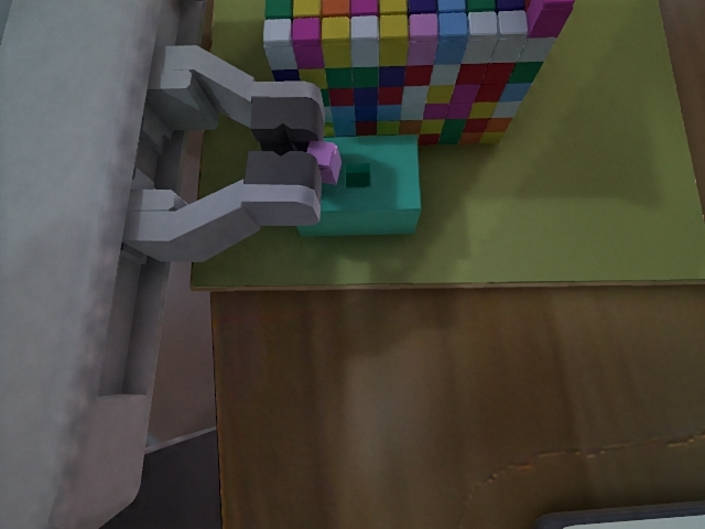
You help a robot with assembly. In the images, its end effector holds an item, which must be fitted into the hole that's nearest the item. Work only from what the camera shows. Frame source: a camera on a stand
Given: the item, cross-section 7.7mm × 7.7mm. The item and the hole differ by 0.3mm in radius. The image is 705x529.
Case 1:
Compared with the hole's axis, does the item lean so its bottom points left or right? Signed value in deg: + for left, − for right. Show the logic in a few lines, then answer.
Bottom at (326, 171)
10 mm back along its center line: (320, 155)
If it were straight, that would be at (323, 155)
The difference has a component of 2.7 px left
At about 3.6 px/mm, that's 2.7 / 3.6 = 0.8 mm
Its upper end leans asin(0.8 / 10) = 5° that way, so its bottom points right
Answer: -5
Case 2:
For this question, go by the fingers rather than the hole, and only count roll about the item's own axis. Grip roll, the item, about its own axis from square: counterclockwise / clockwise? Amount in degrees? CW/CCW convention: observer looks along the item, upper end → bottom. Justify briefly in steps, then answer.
Across its bottom, its midline runs from (314, 169) to (339, 173)
Square in the fingers, that would run from (314, 171) to (339, 171)
So it's rolled about 9° clockwise
Answer: 9° clockwise
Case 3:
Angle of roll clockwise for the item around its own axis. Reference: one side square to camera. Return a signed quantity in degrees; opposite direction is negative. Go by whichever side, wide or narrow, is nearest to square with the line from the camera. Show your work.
Across its bottom, its midline runs from (314, 169) to (339, 173)
Square to the camera, that would run from (314, 176) to (338, 166)
So it's rolled about 31° clockwise
Answer: 31
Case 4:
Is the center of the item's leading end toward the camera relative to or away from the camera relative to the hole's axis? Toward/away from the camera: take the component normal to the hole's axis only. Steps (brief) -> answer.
Bottom at (326, 171), hole at (357, 175)
Gap along the axis ≈ 12.8 mm
Pushed straight in, it lands at (330, 189)
Its miss has a component of 10.0 px toward the camera
Scale that way ≈ 2.81 px/mm
Offset = 10.0 / 2.81 = 3.6 mm
Answer: toward
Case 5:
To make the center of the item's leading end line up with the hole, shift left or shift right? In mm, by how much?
9.4 mm right
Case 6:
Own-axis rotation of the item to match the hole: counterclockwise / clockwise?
counterclockwise
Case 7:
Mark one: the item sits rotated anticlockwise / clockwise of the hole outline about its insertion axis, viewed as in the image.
clockwise
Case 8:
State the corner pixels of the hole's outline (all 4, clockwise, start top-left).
(344, 163), (369, 163), (370, 186), (344, 187)
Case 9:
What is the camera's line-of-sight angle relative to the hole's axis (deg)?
26
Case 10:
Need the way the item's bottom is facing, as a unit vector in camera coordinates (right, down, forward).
[0.12, 0.25, 0.96]
